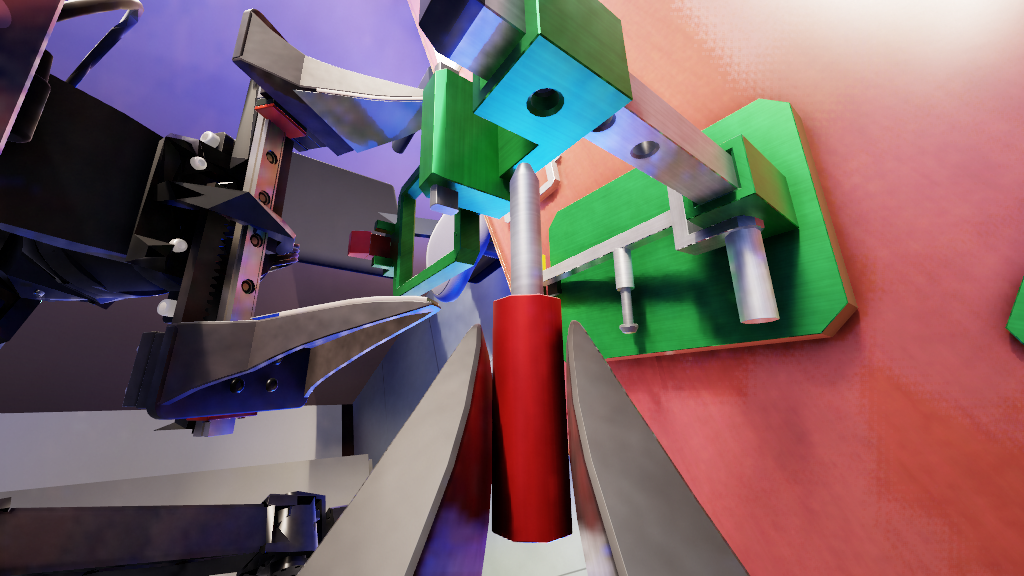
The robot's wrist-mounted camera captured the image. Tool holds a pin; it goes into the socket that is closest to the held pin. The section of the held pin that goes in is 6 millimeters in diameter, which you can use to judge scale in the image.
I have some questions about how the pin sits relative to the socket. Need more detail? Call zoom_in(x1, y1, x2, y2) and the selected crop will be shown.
zoom_in(320, 0, 680, 360)
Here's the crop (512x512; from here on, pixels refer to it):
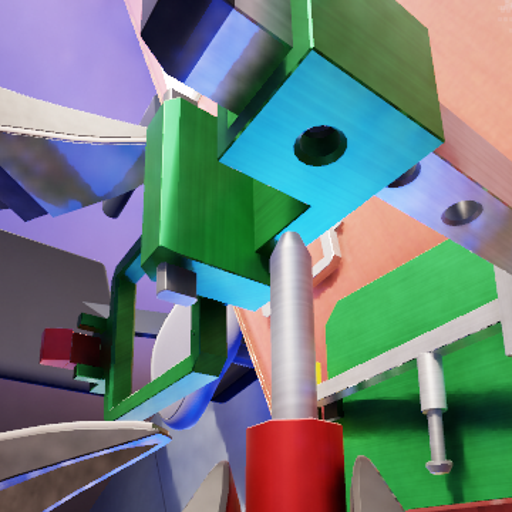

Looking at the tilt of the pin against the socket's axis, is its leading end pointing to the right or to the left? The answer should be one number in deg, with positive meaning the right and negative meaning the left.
1

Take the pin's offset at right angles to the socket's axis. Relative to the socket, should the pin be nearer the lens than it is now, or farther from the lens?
Farther

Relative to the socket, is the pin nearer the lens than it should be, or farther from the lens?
Nearer

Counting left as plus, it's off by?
5.3 mm

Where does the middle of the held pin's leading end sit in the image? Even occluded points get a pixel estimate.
(290, 235)

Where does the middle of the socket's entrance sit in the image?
(320, 145)

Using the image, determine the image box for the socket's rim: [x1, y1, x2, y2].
[298, 128, 341, 161]

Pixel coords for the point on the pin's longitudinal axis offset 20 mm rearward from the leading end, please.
(293, 365)

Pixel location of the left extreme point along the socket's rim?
(298, 148)

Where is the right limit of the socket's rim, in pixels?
(342, 143)

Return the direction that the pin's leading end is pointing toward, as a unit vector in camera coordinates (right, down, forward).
[-0.01, -0.96, 0.29]

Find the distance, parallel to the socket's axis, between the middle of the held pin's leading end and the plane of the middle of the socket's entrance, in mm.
18.0 mm

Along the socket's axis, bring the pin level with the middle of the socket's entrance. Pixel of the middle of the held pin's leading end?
(285, 134)

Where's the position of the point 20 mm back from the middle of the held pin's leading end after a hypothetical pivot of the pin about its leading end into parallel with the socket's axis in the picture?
(297, 365)
